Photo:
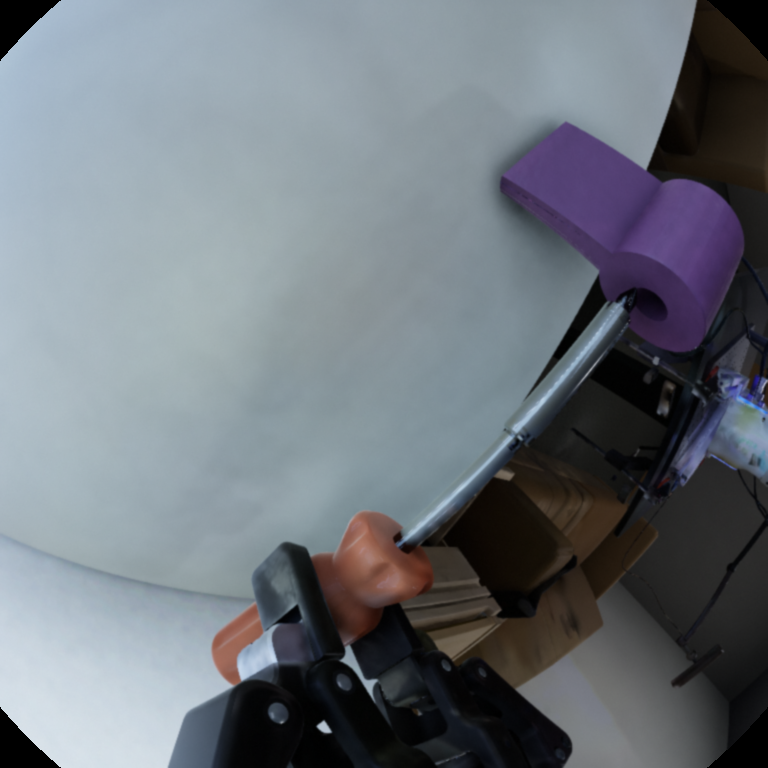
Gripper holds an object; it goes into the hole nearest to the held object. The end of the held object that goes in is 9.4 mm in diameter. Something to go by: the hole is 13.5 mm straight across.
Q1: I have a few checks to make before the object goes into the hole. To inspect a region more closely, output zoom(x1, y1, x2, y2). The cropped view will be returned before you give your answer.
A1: zoom(550, 250, 690, 390)
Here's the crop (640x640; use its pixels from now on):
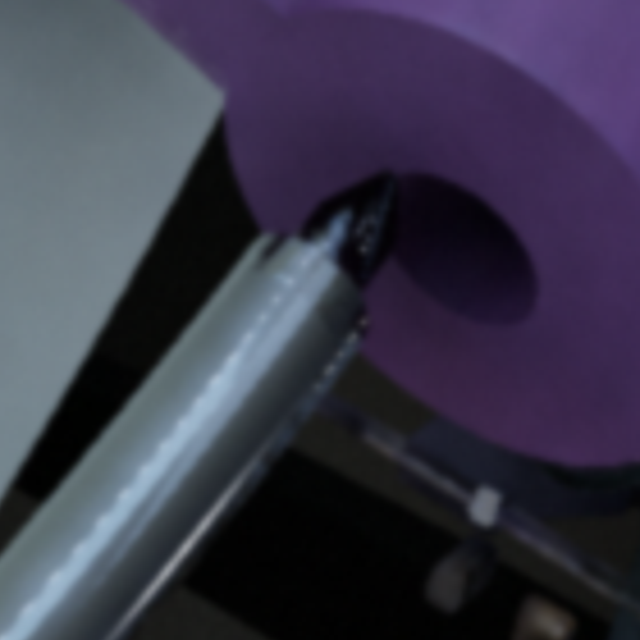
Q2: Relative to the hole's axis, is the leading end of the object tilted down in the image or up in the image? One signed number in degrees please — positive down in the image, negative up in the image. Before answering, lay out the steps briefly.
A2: Leading end at (391, 175)
30 mm back along its center line: (151, 496)
If it were straight, that would be at (150, 495)
The difference has a component of 1.0 px down in the image
At about 16.29 px/mm, that's 1.0 / 16.29 = 0.1 mm
Its rear end leans asin(0.1 / 30) = 0° that way
Final answer: 0
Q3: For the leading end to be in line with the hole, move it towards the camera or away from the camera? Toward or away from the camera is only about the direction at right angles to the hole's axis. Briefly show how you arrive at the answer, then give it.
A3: Leading end at (391, 175), hole at (455, 251)
Gap along the axis ≈ 0.7 mm
Pushed straight in, it lands at (396, 168)
Its miss has a component of 25.6 px towards the camera
Scale that way ≈ 8.18 px/mm
Offset = 25.6 / 8.18 = 3.1 mm
Final answer: Away
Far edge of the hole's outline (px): (424, 292)
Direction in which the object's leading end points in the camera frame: [0.69, -0.72, -0.07]
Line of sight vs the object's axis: 55°
